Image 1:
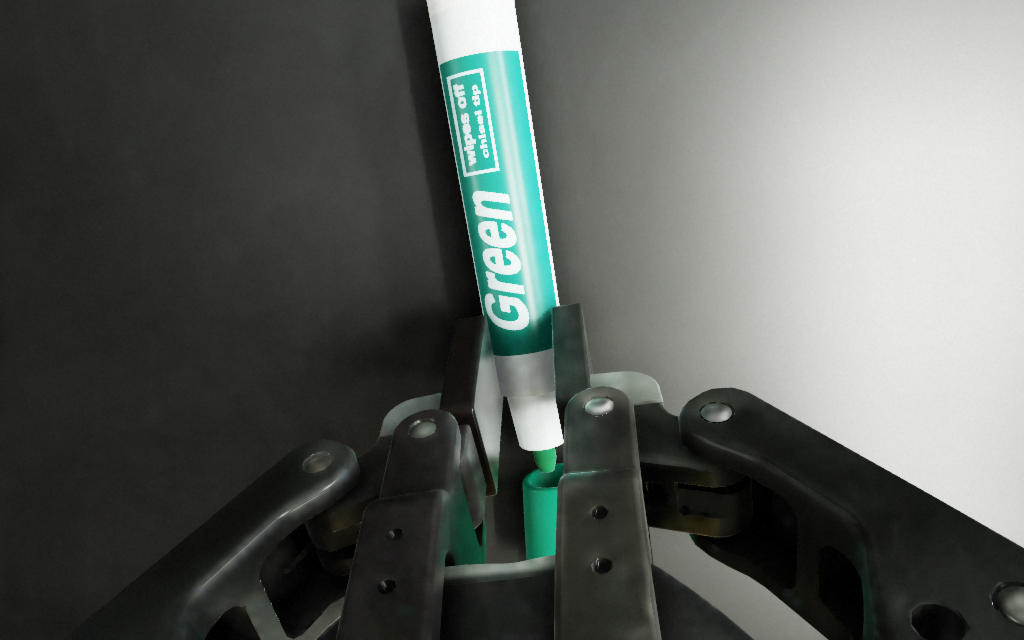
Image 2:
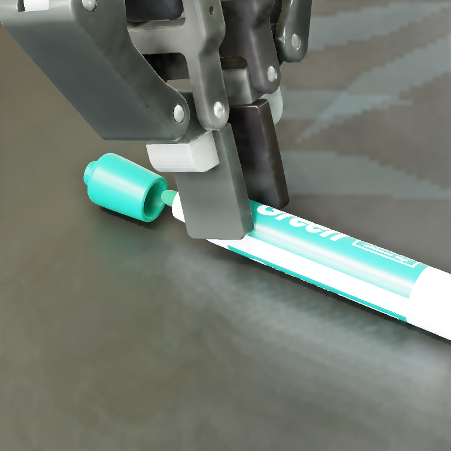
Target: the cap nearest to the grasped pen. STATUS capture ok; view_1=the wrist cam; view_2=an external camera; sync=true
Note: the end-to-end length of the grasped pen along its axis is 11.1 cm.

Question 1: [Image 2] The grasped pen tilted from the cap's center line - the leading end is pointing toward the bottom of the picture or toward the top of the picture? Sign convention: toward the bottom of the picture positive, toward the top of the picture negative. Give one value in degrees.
-0.7

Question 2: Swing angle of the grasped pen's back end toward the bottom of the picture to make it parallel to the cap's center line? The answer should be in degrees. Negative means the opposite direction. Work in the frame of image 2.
-0.7

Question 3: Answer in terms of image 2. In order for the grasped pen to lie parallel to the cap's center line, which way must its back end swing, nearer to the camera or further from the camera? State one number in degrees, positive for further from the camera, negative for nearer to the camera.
-0.5

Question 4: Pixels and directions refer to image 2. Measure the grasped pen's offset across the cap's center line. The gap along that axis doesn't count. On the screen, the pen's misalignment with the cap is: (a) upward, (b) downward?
(a) upward
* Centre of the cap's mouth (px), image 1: [555, 476]
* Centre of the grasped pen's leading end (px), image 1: [547, 471]
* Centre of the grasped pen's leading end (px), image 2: [163, 194]
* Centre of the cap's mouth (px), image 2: [155, 199]
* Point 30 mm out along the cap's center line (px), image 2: [230, 228]
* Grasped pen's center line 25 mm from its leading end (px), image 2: [226, 219]
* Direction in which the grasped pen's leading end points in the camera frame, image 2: [-0.84, -0.33, 0.43]
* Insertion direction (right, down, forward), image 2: [-0.84, -0.32, 0.44]
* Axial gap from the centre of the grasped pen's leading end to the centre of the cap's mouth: 2.3 mm
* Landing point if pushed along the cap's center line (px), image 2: [157, 192]
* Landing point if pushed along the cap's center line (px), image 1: [549, 480]

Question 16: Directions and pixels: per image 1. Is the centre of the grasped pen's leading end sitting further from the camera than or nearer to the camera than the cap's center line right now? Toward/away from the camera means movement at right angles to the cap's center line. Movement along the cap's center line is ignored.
Nearer

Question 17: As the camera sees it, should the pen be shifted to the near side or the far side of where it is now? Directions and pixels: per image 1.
the far side
